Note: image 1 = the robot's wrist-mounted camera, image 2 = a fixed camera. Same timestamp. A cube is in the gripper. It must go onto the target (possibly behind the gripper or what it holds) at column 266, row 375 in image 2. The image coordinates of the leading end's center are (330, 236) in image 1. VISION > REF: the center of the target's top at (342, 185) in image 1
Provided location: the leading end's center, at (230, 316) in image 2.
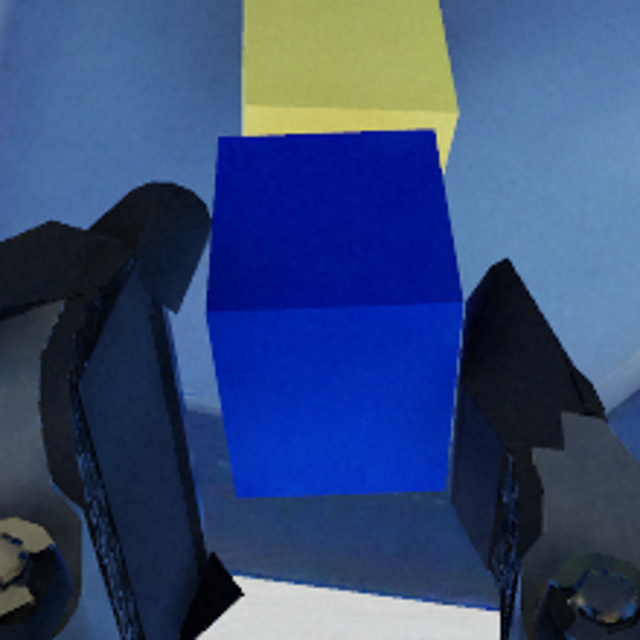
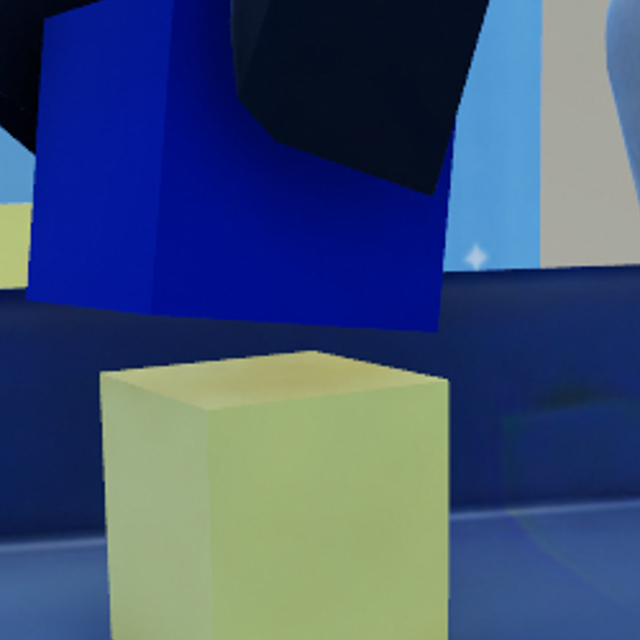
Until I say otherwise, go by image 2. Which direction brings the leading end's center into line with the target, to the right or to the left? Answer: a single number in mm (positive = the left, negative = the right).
-3.7
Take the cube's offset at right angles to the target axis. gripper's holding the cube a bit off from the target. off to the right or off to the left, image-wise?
to the left
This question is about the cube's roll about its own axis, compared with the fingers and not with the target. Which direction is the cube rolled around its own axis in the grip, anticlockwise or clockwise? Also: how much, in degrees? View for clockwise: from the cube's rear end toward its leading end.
0°
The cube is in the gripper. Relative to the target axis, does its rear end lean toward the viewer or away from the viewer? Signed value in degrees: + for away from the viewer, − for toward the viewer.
5
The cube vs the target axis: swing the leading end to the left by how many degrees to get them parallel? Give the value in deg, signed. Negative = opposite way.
-6
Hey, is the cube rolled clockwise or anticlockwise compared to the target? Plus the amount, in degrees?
anticlockwise, 6°
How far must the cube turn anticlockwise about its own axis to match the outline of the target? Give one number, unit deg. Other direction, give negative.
-6
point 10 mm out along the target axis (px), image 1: (346, 240)
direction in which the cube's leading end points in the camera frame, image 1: [-0.03, -0.72, 0.69]
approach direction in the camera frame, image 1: [-0.04, -0.80, 0.59]
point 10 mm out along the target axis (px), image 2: (264, 283)
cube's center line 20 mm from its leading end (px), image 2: (244, 129)
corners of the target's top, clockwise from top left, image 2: (96, 372), (312, 351), (451, 378), (205, 408)
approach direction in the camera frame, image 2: [0.02, 0.99, 0.15]
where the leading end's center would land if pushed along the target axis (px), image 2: (232, 376)
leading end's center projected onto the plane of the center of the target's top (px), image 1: (328, 200)
